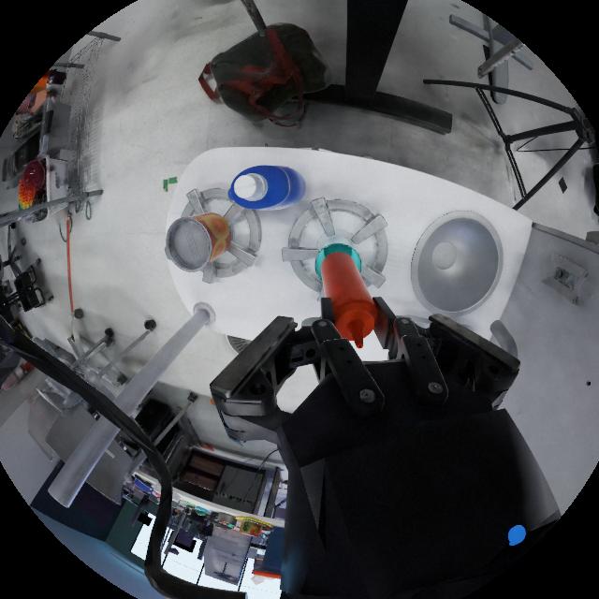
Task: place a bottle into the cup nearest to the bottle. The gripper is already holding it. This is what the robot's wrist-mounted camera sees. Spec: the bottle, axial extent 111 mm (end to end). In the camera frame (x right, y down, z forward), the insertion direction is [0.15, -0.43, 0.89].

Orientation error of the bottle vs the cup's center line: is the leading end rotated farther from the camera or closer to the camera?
closer
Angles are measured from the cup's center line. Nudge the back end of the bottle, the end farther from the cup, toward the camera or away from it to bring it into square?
Toward the camera
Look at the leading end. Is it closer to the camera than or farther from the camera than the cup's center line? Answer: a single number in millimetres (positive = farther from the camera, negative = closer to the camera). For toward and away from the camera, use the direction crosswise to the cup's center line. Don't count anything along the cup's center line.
0
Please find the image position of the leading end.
[338, 268]
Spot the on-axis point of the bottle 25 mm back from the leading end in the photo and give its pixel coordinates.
[341, 279]
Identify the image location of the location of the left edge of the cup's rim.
[315, 266]
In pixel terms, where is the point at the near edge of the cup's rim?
[337, 244]
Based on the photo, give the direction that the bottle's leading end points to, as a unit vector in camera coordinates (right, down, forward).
[0.01, -0.53, 0.85]
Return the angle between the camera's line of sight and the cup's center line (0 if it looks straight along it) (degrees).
17.4
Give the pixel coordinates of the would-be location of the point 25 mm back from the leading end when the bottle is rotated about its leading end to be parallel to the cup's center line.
[338, 276]
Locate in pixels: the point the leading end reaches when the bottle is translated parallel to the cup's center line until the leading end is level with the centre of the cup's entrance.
[338, 266]
